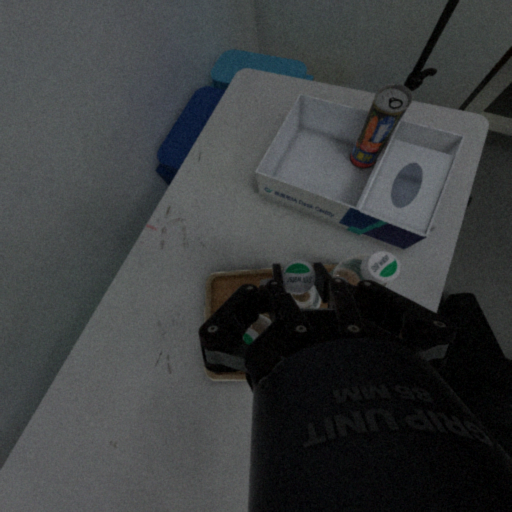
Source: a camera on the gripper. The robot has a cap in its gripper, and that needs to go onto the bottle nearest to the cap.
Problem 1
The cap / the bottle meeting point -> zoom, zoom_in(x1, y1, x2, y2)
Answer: zoom_in(260, 230, 360, 330)
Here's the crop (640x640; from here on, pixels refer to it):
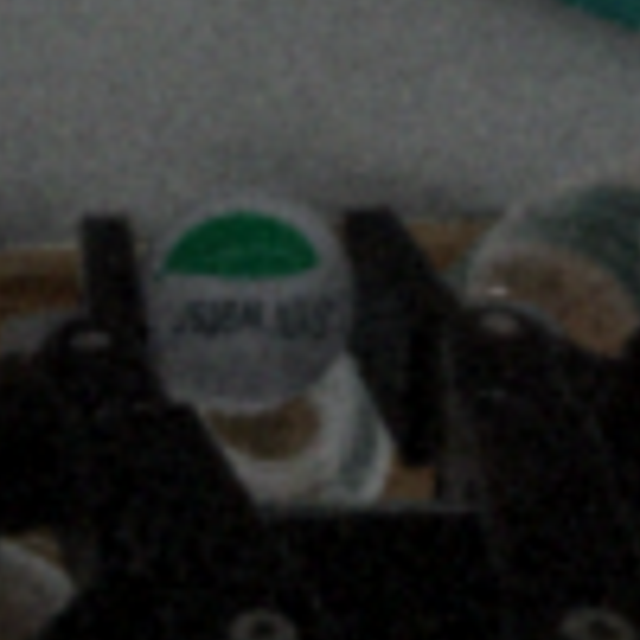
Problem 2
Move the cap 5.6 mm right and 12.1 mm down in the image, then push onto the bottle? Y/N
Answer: No. Tilt the cap's top 4.0° left, pivoting on its bottom. Then make that move, and slide it straight on.
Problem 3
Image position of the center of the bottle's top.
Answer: [269, 392]
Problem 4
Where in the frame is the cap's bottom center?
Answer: [233, 306]
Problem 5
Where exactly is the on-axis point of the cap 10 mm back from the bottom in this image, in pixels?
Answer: [242, 297]
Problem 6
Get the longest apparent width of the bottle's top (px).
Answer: 166
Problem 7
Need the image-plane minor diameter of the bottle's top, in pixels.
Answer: 157
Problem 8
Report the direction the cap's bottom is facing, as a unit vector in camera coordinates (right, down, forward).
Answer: [0.06, 0.23, 0.97]
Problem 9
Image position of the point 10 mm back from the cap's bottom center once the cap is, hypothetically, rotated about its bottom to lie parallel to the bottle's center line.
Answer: [237, 296]
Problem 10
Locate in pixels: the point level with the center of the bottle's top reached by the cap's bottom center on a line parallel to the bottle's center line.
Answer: [230, 317]
